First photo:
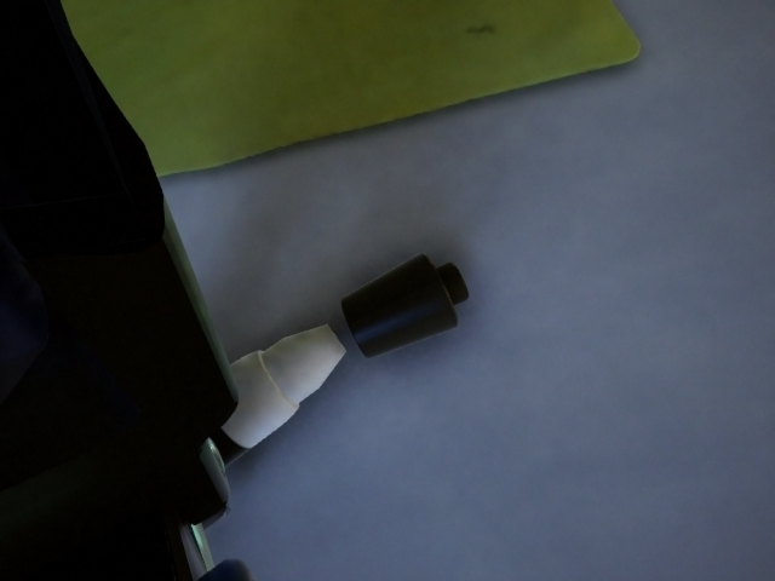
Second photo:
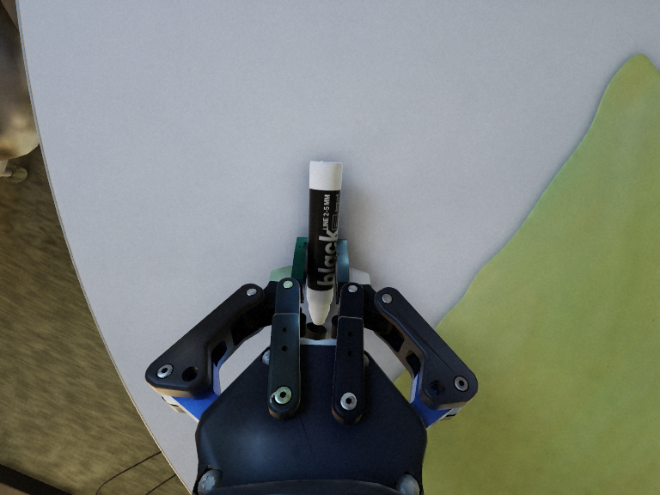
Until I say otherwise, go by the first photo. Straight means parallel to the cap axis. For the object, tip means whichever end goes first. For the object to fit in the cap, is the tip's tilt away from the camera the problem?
Yes
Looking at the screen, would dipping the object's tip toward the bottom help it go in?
Yes
